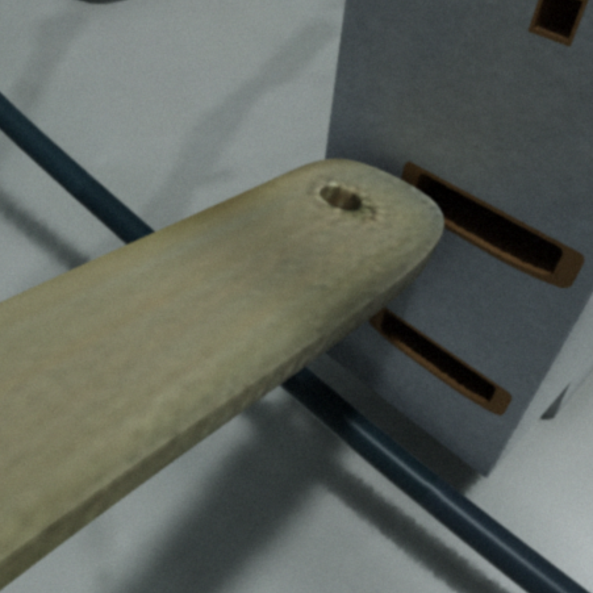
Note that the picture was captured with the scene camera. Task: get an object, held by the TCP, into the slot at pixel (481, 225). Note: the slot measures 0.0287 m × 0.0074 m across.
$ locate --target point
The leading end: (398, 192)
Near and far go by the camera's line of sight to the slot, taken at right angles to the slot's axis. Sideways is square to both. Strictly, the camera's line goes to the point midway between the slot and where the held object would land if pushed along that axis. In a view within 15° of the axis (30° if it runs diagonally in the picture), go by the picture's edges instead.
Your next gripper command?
Tilt the object's tail end 14 degrees away from the camera, pivoting on its leading end. Turn it 5 degrees counterclockwise, as seen from its tail end. Move the object 13 mm down in the image and 10 mm towards the camera. Then push it straight in.
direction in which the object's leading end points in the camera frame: [0.56, -0.39, 0.73]
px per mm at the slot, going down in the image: 5.7
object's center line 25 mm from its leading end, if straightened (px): (306, 249)
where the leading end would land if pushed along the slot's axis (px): (405, 188)
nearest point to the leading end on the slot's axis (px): (474, 230)
